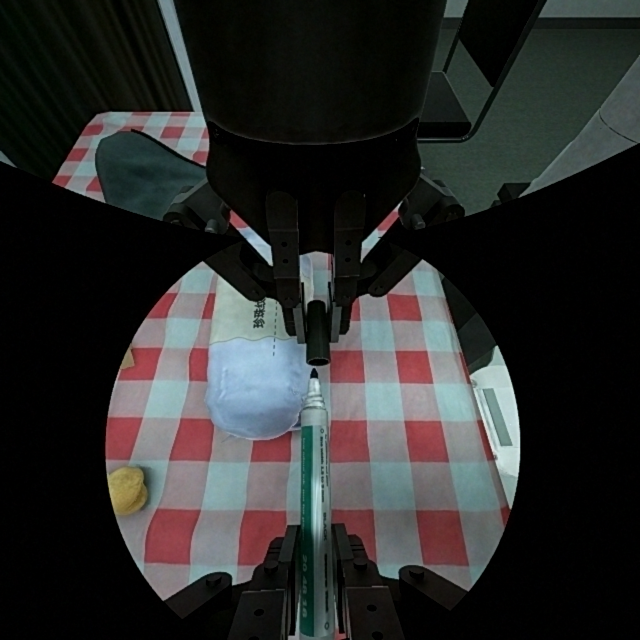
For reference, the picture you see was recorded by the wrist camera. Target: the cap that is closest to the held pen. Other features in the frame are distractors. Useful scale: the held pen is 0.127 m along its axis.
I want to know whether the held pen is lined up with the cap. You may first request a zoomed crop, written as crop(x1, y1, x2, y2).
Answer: crop(260, 320, 360, 420)
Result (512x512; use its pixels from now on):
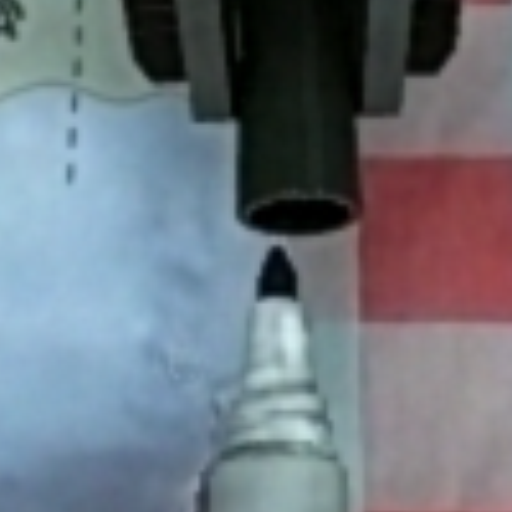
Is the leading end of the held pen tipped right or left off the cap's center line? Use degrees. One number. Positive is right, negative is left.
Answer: 1
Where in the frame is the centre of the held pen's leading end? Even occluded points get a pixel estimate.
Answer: (277, 247)
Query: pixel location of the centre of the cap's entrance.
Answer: (300, 216)
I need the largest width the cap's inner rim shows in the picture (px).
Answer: 101
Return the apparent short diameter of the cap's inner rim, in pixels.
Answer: 34
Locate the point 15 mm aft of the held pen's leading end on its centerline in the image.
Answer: (278, 367)
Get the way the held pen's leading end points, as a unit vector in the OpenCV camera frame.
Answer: [-0.02, -0.88, 0.48]
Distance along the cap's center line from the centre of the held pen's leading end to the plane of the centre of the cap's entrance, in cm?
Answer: 0.39 cm
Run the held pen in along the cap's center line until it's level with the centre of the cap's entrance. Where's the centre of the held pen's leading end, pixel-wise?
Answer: (276, 217)
